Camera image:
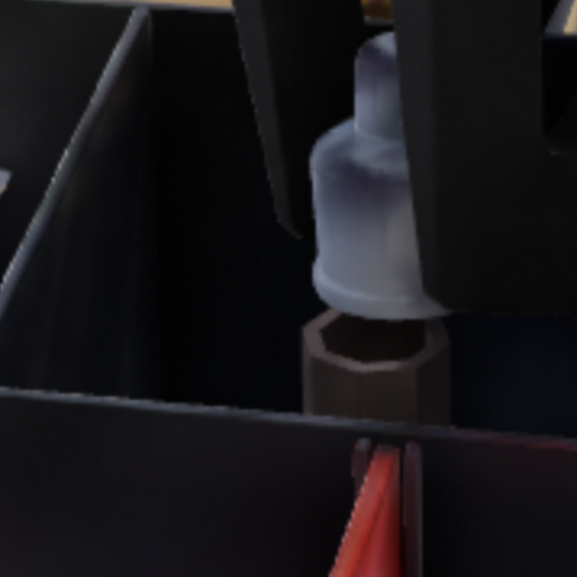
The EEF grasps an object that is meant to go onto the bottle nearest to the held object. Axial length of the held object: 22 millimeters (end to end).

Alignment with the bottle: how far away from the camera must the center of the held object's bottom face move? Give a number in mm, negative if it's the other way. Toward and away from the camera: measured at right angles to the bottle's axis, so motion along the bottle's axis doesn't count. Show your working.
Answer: Leading end at (411, 279), bottle at (376, 335)
Gap along the axis ≈ 4.2 mm
Pushed straight on, it lands at (412, 321)
Its miss has a component of 14.0 px away from the camera
Scale that way ≈ 5.71 px/mm
Offset = 14.0 / 5.71 = 2.5 mm
Answer: -2.5
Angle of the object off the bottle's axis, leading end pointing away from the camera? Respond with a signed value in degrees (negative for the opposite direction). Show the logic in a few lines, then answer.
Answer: If it were straight, the object would be seen about 61° from end-on
It's seen about 65° from end-on
Its back end leans 65 - 61 = 4° away from the camera, so its leading end points towards the camera
Answer: -4
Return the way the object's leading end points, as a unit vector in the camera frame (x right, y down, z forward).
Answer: [0.09, 0.92, 0.39]
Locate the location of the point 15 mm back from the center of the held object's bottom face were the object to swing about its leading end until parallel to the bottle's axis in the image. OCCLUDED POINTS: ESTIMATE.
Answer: (411, 122)
